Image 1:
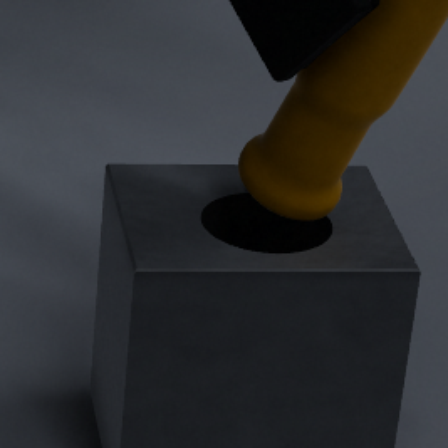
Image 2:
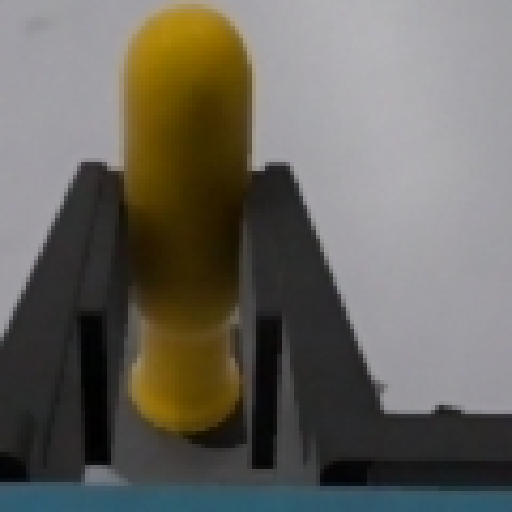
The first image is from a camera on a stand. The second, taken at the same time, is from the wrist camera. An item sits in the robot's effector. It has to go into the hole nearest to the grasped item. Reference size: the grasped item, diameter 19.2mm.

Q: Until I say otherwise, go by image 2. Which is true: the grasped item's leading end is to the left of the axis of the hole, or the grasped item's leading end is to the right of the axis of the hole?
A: Left

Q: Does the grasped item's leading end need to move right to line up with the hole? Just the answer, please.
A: Yes

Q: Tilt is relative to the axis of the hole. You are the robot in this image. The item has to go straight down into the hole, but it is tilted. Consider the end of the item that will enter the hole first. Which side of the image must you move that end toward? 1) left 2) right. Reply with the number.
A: 1

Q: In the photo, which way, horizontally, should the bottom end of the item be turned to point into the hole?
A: Left

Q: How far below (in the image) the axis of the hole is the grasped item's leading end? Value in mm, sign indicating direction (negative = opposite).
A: 2.4

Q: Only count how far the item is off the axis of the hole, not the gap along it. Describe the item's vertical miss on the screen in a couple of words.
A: Too far down

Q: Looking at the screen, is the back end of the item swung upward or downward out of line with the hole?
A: upward
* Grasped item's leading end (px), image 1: (285, 184)
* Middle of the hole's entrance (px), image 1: (266, 222)
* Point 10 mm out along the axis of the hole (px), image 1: (272, 171)
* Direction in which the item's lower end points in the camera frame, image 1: [-0.37, 0.66, 0.65]
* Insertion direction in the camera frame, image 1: [-0.08, 0.88, 0.47]
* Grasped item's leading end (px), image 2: (185, 390)
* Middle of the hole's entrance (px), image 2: (218, 384)
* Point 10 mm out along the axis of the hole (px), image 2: (222, 369)
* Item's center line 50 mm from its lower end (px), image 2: (186, 174)
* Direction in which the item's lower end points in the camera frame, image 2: [0.01, 0.73, 0.68]
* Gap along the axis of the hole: 4.7 mm
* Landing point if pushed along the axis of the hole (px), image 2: (183, 396)
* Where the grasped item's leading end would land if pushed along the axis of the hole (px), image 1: (282, 208)

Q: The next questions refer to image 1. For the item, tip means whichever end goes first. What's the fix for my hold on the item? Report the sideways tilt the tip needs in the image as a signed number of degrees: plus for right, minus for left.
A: 19°
